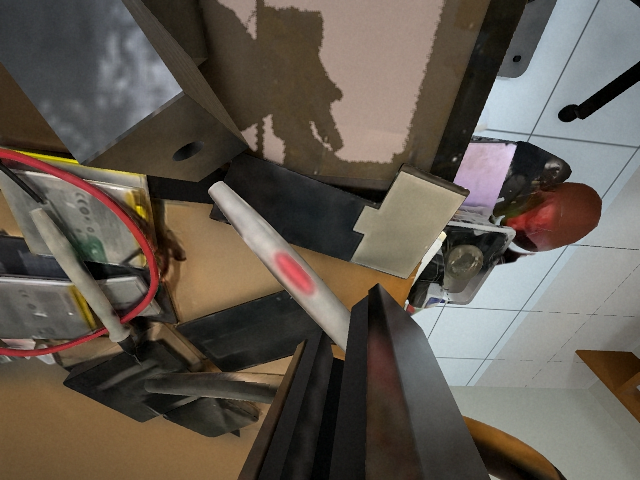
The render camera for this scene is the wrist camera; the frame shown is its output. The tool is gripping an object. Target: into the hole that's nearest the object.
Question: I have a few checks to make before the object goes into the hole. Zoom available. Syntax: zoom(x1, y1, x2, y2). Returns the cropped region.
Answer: zoom(140, 110, 320, 290)
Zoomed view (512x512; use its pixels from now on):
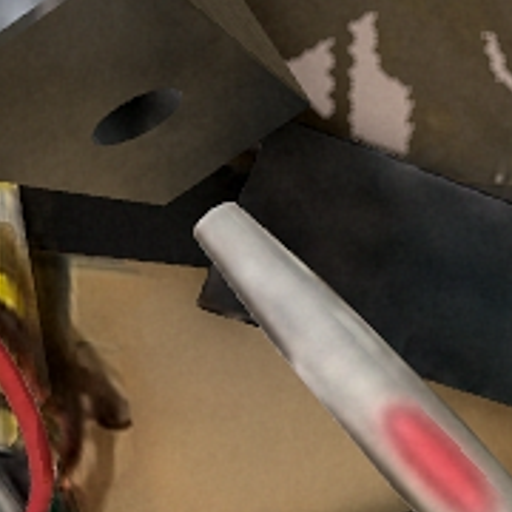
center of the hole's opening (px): [138, 117]
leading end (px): [215, 220]
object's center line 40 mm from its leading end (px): [450, 478]
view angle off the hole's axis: 70 degrees

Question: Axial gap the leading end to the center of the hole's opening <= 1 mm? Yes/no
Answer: no
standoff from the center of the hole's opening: 13.8 mm
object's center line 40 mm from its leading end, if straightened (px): [412, 500]
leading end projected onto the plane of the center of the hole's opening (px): [141, 115]
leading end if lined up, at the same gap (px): [212, 222]

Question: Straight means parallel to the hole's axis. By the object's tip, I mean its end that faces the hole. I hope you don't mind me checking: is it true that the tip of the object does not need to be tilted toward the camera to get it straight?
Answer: No

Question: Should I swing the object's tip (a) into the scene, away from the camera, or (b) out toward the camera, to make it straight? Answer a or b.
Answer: b

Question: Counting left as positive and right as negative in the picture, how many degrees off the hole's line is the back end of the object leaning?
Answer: -7°

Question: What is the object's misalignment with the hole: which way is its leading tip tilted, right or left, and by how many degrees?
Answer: Left, 7 degrees
